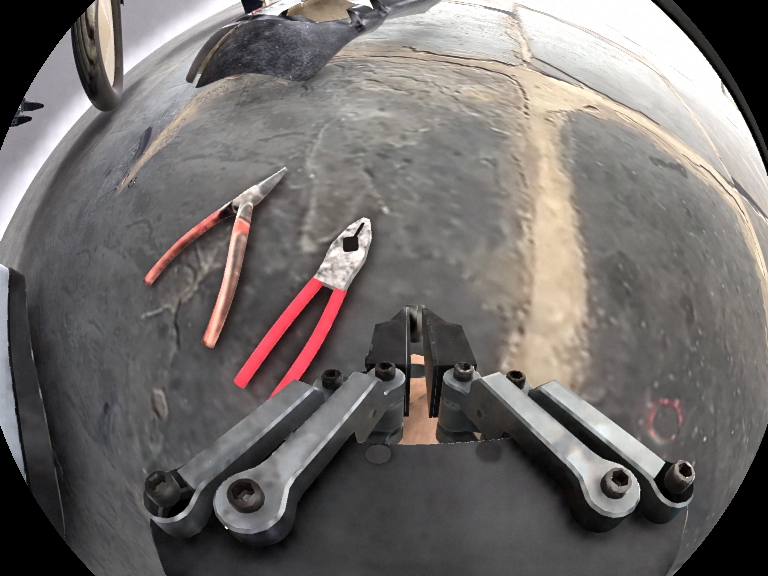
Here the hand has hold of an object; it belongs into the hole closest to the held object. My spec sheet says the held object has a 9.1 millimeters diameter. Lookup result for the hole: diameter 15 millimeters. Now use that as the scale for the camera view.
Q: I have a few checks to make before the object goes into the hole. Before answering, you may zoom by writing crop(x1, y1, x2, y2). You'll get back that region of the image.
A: crop(330, 270, 460, 400)
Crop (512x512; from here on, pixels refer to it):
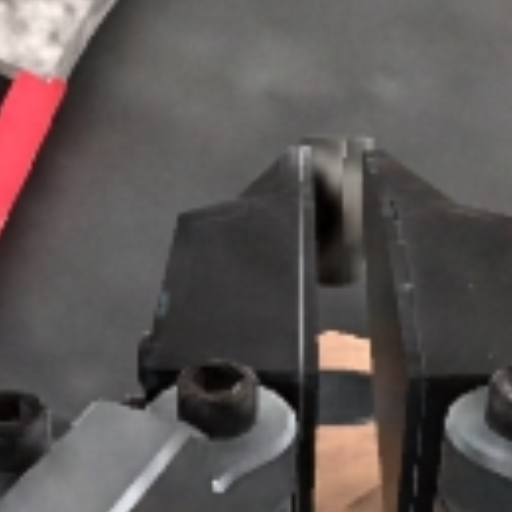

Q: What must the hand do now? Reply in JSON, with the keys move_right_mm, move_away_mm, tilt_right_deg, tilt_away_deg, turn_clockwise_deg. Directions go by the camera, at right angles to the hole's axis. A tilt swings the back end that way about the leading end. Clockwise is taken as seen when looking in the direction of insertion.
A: {"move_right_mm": 0.6, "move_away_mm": -2.5, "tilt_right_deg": 0, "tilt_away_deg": -9, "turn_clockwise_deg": 0}
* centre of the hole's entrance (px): [335, 395]
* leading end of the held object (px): [333, 280]
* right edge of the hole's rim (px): [394, 396]
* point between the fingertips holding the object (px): [334, 166]
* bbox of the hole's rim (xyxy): [276, 373, 393, 420]
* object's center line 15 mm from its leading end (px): [334, 159]
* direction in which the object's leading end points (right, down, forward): [0.00, 1.00, -0.02]
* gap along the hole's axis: 14.6 mm
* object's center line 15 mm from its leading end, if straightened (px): [335, 162]
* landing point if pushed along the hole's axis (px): [330, 387]
